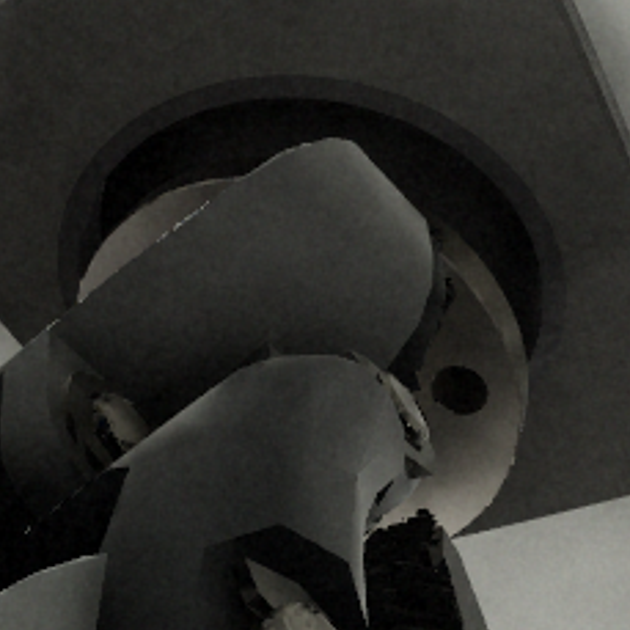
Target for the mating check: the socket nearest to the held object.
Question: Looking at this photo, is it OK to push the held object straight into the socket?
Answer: No. Tilt the held object's tail end 11 deg right and 6 deg away from the camera, pivoting on its leading end. Then slide it straight in.
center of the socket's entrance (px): (305, 305)
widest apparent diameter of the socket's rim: 469 px
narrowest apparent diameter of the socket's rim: 358 px
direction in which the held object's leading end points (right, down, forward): [0.29, -0.58, 0.76]
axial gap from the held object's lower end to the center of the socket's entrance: 11 mm
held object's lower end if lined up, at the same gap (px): (294, 361)
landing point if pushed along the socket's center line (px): (310, 309)
